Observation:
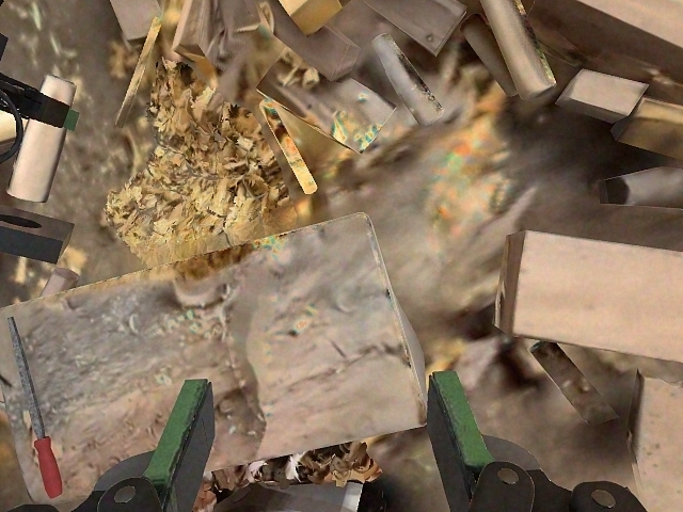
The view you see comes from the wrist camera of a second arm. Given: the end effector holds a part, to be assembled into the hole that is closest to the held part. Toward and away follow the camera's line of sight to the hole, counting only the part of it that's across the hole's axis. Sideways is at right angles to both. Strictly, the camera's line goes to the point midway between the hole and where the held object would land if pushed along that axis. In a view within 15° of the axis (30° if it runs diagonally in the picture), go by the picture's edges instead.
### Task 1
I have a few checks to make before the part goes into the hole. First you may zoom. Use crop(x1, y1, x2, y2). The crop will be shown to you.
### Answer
crop(0, 60, 230, 290)
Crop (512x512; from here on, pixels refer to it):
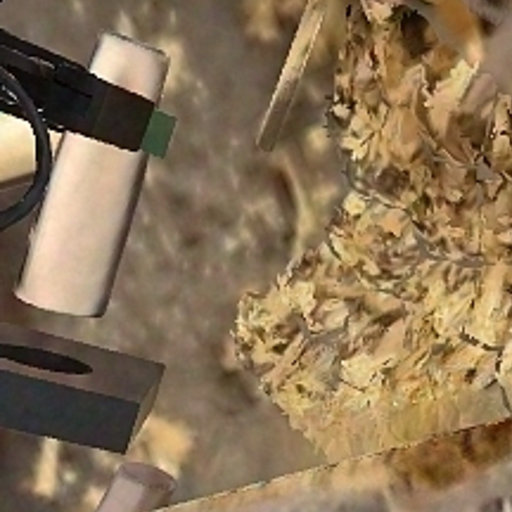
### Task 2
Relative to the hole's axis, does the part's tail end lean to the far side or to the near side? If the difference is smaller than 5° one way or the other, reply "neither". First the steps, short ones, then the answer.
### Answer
If it were straight, the part would be seen about 80° from end-on
It's seen about 77° from end-on
Its tail end leans 80 - 77 = 3° to the near side, so its leading end points to the far side
=> neither
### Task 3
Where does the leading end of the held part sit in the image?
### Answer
(59, 304)
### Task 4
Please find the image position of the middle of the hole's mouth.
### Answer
(42, 359)
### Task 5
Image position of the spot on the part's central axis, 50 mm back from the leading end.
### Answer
(84, 219)
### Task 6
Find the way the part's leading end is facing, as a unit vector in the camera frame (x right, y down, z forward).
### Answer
[-0.37, 0.92, 0.13]
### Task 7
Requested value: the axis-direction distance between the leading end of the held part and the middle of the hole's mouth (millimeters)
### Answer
32.5 mm
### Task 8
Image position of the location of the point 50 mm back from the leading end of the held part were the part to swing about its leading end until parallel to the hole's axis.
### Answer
(84, 218)
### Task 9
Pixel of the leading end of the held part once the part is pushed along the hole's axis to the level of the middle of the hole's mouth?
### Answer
(44, 359)
